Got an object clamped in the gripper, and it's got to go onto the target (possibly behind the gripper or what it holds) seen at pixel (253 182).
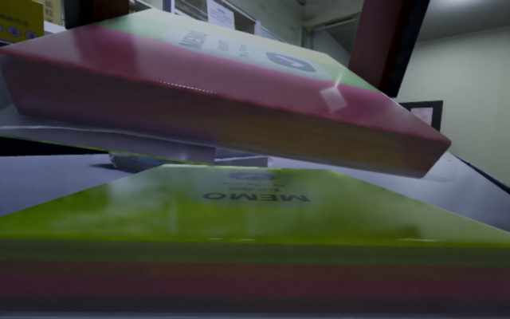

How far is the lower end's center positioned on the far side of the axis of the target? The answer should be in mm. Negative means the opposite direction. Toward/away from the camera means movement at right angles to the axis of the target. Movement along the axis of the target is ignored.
+10.4
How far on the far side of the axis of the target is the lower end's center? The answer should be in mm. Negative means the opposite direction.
+10.4
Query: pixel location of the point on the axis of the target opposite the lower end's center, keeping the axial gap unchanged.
(257, 77)
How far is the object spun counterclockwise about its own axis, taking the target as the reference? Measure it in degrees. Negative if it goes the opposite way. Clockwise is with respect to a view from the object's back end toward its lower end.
+7
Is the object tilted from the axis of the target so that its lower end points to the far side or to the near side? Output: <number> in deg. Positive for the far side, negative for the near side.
+30
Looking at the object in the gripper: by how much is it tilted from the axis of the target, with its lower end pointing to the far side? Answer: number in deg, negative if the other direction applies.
+30
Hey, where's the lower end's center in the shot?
(243, 84)
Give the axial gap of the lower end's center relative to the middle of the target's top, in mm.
30.0
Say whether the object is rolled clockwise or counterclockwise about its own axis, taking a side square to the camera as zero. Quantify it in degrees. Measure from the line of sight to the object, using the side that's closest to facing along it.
7 degrees counterclockwise
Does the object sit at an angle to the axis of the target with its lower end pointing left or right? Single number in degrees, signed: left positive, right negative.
+11
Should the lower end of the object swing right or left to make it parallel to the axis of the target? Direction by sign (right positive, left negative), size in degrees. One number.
+11
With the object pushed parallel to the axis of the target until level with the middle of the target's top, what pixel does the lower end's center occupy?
(240, 176)
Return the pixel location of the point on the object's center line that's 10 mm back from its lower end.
(250, 52)
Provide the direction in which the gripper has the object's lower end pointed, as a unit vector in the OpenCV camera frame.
[-0.24, 0.79, 0.56]
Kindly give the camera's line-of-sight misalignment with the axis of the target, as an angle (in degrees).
79
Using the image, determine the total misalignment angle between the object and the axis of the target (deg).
32
